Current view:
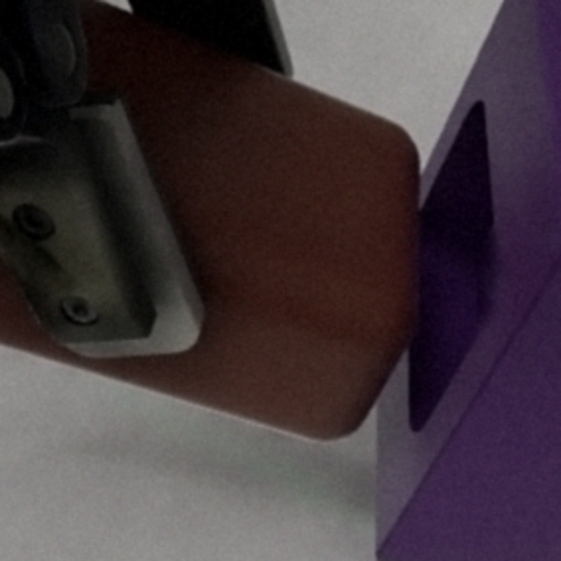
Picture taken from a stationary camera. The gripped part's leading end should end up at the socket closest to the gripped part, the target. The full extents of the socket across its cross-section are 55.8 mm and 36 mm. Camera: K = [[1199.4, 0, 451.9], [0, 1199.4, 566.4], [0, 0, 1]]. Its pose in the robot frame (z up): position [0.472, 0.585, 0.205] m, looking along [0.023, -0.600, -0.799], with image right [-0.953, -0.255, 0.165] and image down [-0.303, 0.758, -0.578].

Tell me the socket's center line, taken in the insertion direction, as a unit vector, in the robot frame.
[-0.93, -0.27, -0.24]
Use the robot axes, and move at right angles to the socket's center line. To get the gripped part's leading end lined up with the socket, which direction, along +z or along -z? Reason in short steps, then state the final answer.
Move down in the image ≈ -7.4 mm, along [0.00, 0.65, -0.76]
Move farther from the camera ≈ -4.0 mm, along [0.36, -0.71, -0.61]
z: -7.4 × -0.76 + -4.0 × -0.61 = 8.1 mm
=> +z
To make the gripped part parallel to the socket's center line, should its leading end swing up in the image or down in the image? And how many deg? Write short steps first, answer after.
Leading end at (393, 293)
30 mm back along its center line: (224, 232)
If it were straight, that would be at (222, 240)
The difference has a component of 8.4 px up in the image
At about 6.23 px/mm, that's 8.4 / 6.23 = 1.3 mm
Its back end leans asin(1.3 / 30) = 2° that way, so its leading end points down in the image
=> 2 degrees up
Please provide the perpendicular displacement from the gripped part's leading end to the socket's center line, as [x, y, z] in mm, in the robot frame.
[-1.5, -2.0, 8.0]
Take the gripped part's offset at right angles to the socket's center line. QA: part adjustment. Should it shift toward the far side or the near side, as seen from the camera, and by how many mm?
Near side, 4.0 mm
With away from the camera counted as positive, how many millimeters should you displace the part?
-4.0 mm
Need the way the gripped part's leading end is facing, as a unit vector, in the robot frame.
[-0.93, -0.25, -0.27]
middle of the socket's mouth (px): (446, 263)
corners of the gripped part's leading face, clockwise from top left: (427, 146), (425, 331), (357, 446), (367, 263)
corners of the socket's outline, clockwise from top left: (482, 80), (500, 297), (409, 452), (406, 238)
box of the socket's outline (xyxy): [406, 80, 500, 452]
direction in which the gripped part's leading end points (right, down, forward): [0.91, 0.25, 0.34]
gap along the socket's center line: 6.6 mm
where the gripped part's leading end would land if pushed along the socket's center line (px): (428, 303)
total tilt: 3 degrees
